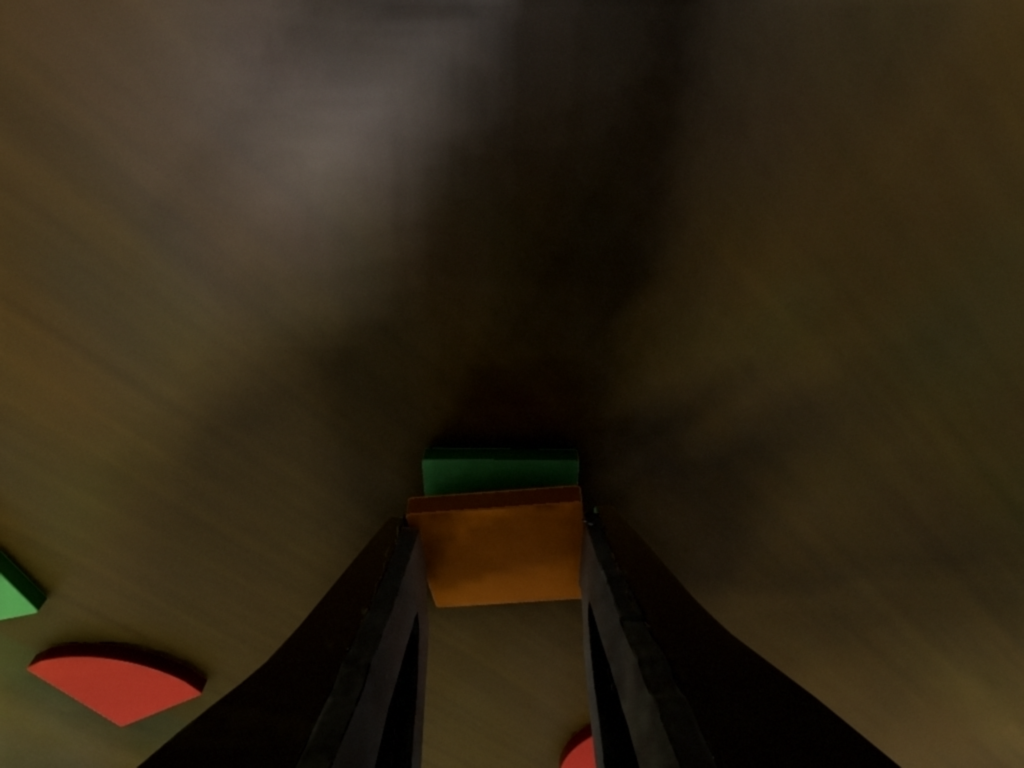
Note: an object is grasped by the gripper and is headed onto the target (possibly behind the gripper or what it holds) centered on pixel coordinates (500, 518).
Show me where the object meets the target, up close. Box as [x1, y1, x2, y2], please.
[360, 310, 680, 630]
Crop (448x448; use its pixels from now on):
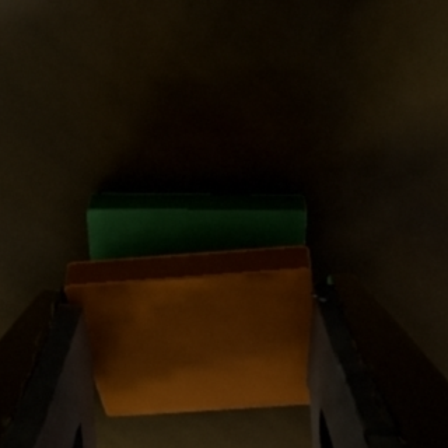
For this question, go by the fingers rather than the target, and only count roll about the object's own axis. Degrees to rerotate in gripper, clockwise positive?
+5°
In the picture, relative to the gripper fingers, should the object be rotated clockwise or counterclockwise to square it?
It should be rotated clockwise.
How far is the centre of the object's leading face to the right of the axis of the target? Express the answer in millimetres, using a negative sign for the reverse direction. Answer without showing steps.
+0.4
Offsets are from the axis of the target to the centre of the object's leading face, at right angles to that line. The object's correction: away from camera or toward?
Away from the camera.
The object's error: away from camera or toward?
Toward the camera.
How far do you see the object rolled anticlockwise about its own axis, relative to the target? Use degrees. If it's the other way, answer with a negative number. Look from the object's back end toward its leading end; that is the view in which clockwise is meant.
+6
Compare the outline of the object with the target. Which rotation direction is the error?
Counterclockwise
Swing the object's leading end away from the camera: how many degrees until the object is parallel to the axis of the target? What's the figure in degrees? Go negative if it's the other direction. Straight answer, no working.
+8
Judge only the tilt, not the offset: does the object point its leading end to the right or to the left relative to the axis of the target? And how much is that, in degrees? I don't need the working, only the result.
Left, 1 degree
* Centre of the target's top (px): [196, 291]
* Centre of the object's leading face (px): [199, 324]
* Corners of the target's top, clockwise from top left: [85, 209], [308, 211], [295, 364], [98, 362]
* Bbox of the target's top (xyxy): [85, 209, 308, 364]
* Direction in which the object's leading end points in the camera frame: [-0.01, -0.66, 0.75]
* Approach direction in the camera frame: [0.01, -0.54, 0.84]
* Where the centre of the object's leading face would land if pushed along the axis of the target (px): [201, 275]
